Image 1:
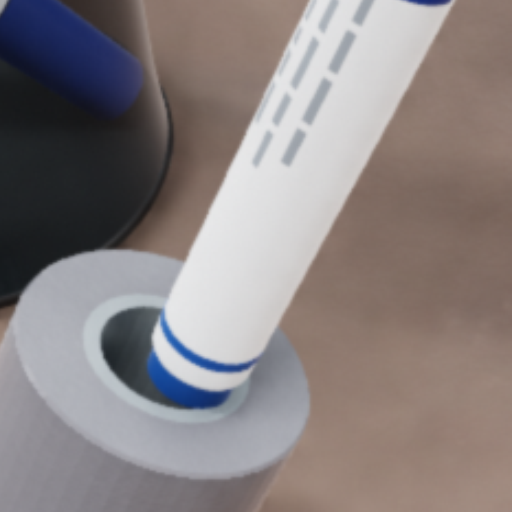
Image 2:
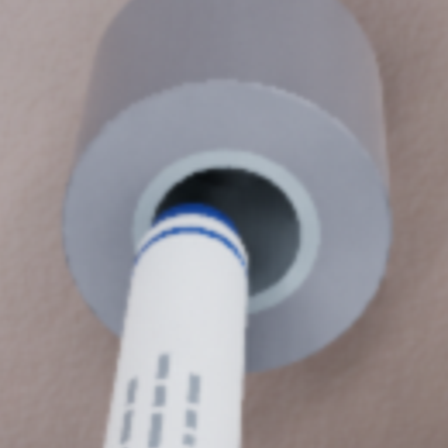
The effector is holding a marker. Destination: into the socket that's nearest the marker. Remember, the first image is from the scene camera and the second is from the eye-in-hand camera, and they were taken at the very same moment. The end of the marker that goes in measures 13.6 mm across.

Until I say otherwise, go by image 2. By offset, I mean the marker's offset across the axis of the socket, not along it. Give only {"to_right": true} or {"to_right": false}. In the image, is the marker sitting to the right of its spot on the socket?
{"to_right": false}

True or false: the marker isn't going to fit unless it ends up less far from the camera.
True

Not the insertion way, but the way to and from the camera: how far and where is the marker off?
1.6 mm too far from the camera

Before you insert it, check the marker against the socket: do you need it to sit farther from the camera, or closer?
Closer
